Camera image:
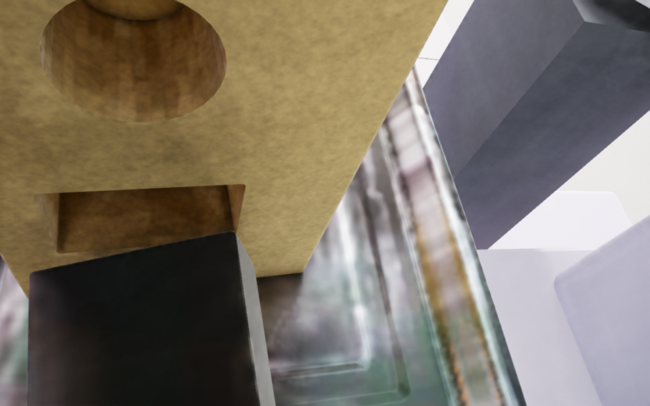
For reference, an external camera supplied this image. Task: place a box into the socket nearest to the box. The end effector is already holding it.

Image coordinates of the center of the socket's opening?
(149, 220)
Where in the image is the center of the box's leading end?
(154, 267)
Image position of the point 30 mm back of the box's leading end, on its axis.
(164, 386)
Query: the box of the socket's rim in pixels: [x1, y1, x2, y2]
[31, 183, 247, 254]
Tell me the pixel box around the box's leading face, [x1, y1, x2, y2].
[27, 226, 254, 301]
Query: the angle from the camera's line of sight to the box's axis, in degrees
70°
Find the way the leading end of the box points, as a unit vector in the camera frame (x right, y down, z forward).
[-0.22, -0.88, 0.41]
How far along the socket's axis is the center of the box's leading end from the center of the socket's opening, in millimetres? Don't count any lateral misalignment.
13.3 mm
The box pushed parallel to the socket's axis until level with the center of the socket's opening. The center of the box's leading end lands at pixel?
(151, 223)
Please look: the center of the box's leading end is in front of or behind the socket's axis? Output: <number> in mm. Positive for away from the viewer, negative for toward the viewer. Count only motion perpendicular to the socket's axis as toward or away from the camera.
+1.7
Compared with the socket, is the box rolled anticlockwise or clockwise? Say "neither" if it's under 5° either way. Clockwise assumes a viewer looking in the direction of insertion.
Anticlockwise
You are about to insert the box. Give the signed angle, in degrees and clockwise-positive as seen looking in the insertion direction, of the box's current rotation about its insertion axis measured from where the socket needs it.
-17°
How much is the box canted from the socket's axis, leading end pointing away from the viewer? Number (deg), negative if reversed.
-4
